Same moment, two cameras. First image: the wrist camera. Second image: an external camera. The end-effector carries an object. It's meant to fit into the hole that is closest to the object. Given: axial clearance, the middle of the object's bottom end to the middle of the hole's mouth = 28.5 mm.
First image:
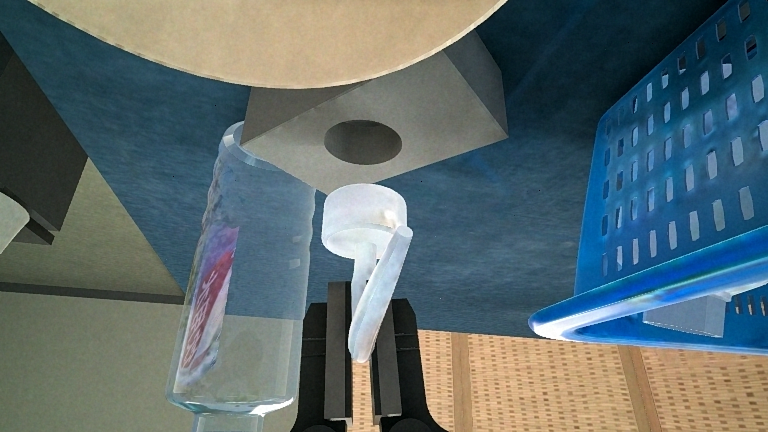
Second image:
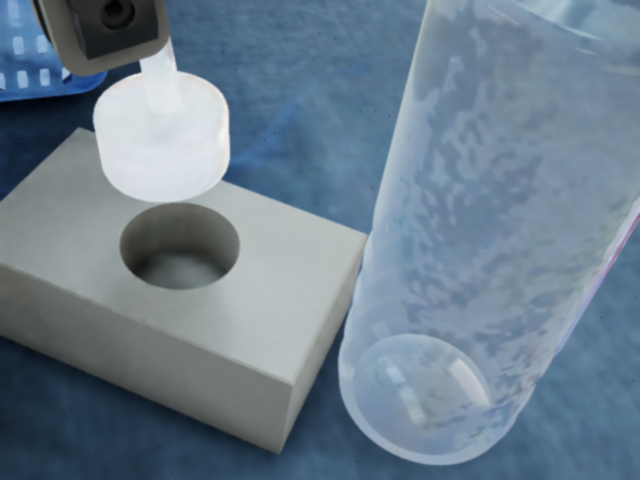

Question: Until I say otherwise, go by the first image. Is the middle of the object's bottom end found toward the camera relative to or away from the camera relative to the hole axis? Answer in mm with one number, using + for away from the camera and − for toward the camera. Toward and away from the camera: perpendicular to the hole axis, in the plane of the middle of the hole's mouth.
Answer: -3
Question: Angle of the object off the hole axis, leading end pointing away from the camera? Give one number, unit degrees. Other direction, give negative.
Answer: 4
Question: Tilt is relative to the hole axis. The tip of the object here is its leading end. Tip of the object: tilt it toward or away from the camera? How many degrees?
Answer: Toward, 4°
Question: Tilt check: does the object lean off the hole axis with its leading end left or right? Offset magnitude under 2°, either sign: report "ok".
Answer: ok
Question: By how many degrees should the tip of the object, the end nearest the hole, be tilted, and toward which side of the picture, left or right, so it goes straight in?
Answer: 2° to the right
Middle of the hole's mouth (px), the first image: [362, 144]
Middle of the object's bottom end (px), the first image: [365, 203]
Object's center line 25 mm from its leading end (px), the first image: [364, 265]
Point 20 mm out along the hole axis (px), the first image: [360, 186]
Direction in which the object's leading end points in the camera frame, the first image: [0.00, -0.88, 0.48]
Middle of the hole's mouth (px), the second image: [180, 244]
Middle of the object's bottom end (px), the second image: [167, 162]
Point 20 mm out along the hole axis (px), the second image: [181, 190]
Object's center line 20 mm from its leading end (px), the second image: [159, 96]
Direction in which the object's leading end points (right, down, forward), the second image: [-0.05, 0.68, 0.73]
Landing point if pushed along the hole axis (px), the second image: [168, 240]
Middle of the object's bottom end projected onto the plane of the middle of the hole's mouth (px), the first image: [368, 140]
